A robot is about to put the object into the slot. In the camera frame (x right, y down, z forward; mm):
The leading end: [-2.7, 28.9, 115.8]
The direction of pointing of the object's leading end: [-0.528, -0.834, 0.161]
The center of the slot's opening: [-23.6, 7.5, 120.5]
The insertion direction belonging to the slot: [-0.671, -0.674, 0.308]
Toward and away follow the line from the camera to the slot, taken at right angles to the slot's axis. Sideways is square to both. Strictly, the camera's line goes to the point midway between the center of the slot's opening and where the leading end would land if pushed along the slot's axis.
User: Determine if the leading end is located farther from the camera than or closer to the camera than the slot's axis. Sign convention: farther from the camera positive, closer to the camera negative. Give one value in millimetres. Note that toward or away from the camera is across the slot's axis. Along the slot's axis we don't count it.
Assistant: 4.7
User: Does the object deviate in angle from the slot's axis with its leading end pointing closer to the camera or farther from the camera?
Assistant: Closer
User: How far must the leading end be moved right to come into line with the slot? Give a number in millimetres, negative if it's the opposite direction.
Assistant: -0.6
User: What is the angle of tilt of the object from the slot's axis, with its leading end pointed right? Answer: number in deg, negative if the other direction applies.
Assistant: 10.5
